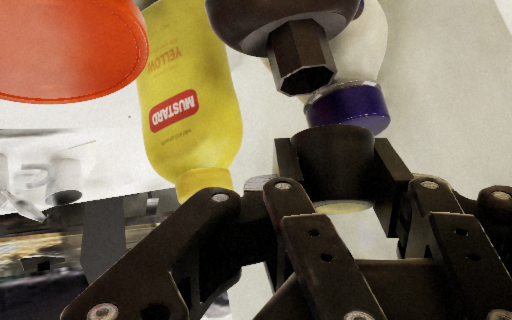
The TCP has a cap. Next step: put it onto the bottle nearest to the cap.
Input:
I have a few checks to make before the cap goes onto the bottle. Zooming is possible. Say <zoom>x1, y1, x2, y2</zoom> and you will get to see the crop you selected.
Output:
<zoom>200, 0, 460, 260</zoom>
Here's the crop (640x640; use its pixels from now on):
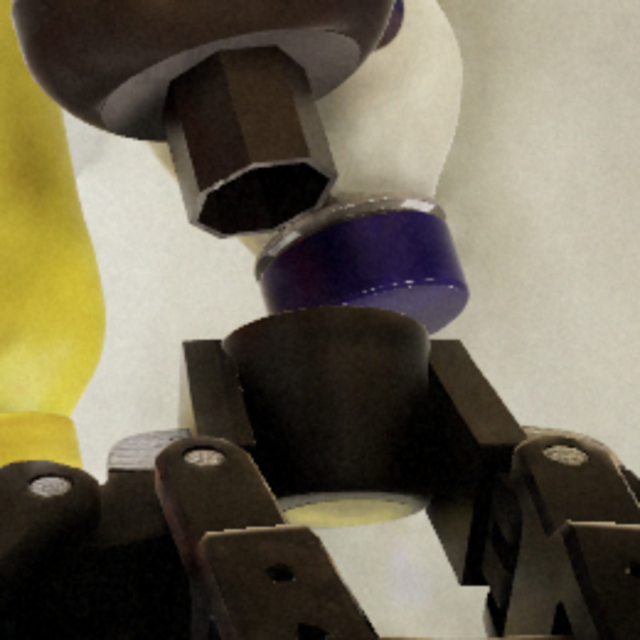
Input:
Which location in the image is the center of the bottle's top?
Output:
(263, 200)
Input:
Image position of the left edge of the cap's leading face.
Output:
(220, 354)
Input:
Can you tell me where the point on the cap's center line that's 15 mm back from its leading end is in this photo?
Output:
(328, 438)
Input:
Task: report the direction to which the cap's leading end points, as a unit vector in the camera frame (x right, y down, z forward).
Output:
[-0.01, -0.95, 0.31]
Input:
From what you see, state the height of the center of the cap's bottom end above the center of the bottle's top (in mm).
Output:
30.9
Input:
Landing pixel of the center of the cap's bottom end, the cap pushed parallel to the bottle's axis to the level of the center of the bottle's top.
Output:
(272, 173)
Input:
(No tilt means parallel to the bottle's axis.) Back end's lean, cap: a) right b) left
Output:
b
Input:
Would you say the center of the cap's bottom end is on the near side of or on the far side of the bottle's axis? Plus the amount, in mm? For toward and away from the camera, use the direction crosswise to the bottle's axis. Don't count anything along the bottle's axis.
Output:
8.0 mm to the near side
